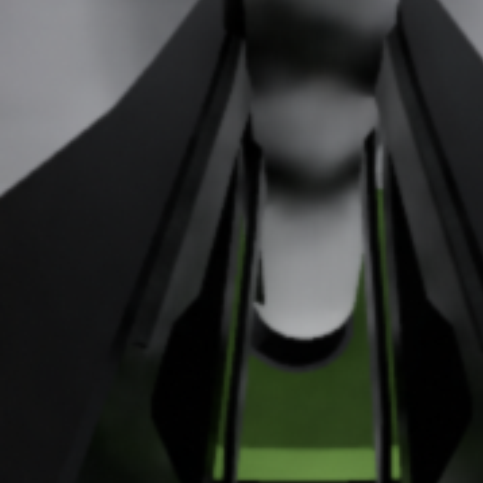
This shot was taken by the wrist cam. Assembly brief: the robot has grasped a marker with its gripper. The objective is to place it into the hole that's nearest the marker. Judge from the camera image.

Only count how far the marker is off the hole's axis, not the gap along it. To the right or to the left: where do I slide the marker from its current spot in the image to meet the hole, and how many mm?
To the left, 2 mm
